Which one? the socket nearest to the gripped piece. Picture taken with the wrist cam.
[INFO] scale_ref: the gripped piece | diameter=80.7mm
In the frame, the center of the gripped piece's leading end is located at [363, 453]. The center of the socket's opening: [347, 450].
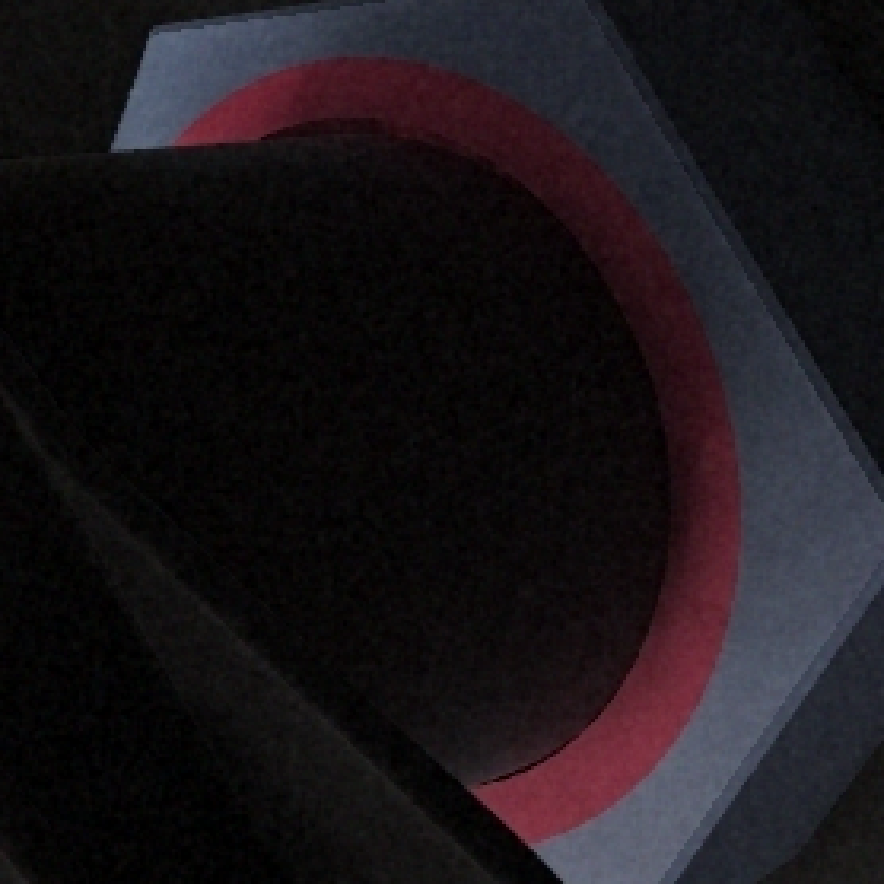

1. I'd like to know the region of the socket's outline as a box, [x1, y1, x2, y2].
[121, 118, 668, 790]

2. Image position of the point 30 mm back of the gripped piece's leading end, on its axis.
[199, 488]

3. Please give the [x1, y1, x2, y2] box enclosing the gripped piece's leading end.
[139, 134, 677, 781]

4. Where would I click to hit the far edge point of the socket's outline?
[132, 500]

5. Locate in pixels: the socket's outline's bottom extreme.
[439, 790]

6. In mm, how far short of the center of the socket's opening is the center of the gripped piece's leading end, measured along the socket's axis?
2 mm

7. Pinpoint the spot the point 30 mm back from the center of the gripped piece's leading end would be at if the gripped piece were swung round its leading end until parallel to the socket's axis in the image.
[196, 492]

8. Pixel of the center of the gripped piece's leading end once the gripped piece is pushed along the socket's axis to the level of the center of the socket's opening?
[371, 451]

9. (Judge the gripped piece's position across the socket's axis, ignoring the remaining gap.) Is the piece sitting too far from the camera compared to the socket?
No

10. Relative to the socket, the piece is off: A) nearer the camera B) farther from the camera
A
